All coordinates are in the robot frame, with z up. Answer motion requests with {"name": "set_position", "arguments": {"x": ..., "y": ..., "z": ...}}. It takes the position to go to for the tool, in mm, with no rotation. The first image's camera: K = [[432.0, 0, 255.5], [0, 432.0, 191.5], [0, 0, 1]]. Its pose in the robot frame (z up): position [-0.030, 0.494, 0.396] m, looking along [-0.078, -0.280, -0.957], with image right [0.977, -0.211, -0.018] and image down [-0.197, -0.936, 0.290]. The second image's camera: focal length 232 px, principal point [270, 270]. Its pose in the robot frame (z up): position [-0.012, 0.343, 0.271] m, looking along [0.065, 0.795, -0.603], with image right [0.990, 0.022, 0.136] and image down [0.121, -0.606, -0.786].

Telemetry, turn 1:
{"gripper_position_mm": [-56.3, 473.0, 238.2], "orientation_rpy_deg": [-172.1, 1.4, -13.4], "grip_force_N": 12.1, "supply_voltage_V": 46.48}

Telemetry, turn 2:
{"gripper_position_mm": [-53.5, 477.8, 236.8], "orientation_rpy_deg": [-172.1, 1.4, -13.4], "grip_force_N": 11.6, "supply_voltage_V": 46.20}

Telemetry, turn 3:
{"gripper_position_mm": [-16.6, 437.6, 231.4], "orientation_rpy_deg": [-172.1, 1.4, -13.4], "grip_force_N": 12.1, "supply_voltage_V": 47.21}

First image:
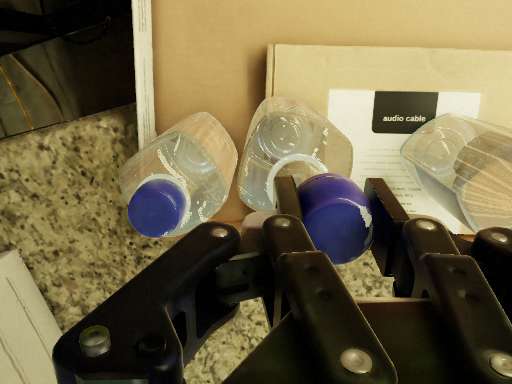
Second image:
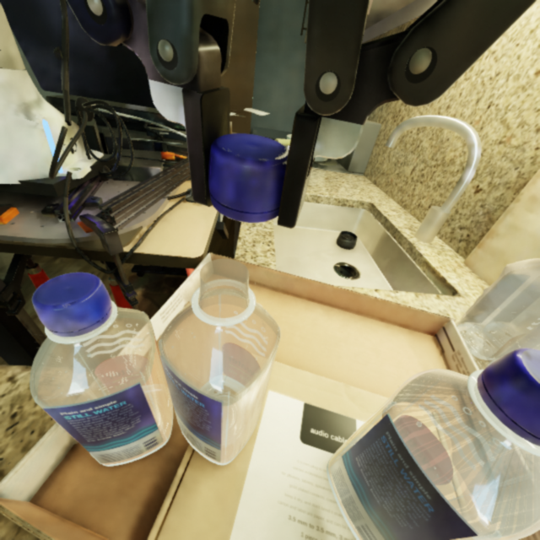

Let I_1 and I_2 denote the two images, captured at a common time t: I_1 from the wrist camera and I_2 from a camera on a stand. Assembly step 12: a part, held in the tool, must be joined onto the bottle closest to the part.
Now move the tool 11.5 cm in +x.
{"name": "set_position", "arguments": {"x": 98.4, "y": 437.6, "z": 231.4}}

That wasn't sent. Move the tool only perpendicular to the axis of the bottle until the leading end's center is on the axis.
{"name": "set_position", "arguments": {"x": -24.4, "y": 432.4, "z": 231.4}}

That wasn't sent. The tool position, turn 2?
[-53.5, 477.8, 236.8]

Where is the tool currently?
[-16.6, 437.6, 231.4]
